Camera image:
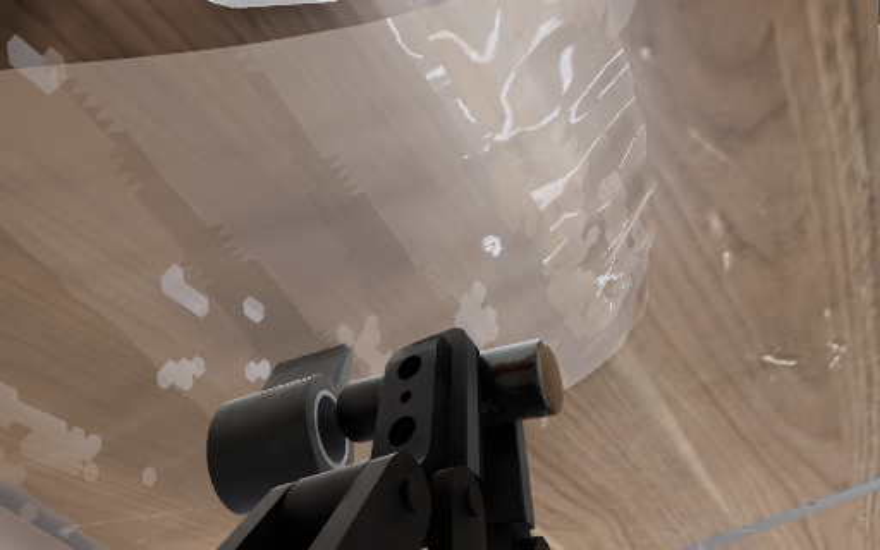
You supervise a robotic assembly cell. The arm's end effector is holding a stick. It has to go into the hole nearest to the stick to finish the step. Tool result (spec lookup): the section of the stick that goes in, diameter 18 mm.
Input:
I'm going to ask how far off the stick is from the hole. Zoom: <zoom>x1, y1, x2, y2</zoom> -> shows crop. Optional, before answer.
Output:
<zoom>260, 180, 630, 550</zoom>
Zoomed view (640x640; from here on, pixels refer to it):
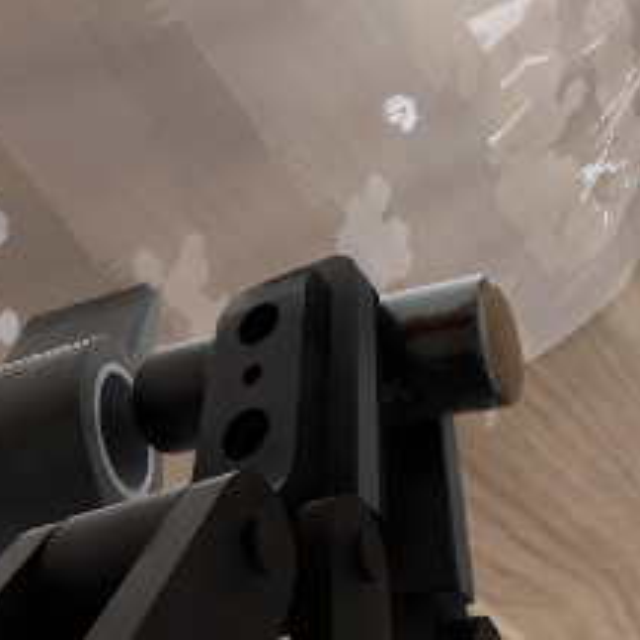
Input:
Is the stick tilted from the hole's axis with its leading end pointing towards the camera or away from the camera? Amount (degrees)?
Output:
22 deg away
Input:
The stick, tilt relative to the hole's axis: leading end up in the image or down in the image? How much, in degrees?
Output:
5 deg up
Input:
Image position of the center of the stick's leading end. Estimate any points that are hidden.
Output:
(165, 400)
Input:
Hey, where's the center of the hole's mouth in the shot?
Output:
(125, 429)
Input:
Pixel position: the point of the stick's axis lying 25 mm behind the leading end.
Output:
(283, 378)
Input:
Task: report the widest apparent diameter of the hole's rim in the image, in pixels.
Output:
121
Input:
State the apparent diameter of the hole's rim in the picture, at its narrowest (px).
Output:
45
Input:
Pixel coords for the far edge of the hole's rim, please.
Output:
(145, 423)
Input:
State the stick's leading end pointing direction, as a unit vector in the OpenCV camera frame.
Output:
[-0.84, 0.28, 0.46]
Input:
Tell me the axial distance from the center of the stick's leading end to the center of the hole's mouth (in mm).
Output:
8
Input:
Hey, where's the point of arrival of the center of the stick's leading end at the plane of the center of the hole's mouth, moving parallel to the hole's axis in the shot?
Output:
(121, 414)
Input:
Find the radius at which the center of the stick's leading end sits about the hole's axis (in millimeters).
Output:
3
